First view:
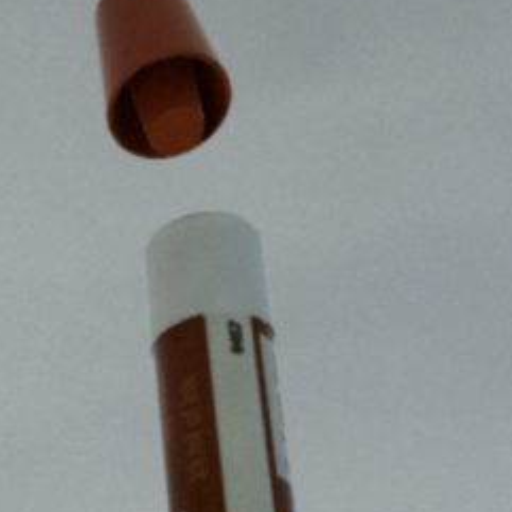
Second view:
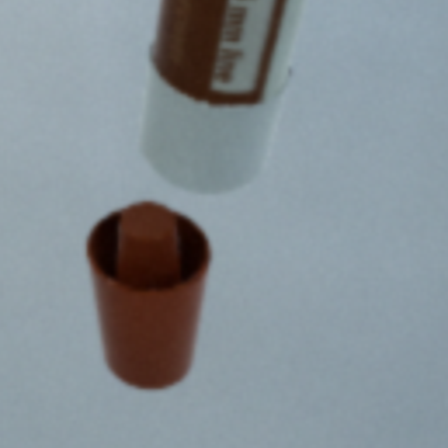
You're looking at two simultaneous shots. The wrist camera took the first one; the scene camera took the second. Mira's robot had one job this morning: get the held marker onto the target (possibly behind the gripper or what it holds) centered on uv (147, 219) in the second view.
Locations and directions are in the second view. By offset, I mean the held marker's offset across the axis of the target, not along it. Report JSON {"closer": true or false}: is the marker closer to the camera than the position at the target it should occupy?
{"closer": true}
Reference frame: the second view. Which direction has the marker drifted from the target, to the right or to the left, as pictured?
It has drifted to the right.
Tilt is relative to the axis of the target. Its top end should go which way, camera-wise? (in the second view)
Away from the camera.
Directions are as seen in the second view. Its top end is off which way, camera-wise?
Toward the camera.
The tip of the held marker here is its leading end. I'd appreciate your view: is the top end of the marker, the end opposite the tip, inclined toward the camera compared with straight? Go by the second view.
Yes
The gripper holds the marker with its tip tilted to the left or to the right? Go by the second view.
The tip is tilted to the left.
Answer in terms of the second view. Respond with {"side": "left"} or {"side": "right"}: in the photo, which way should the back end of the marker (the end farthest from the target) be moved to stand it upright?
{"side": "left"}
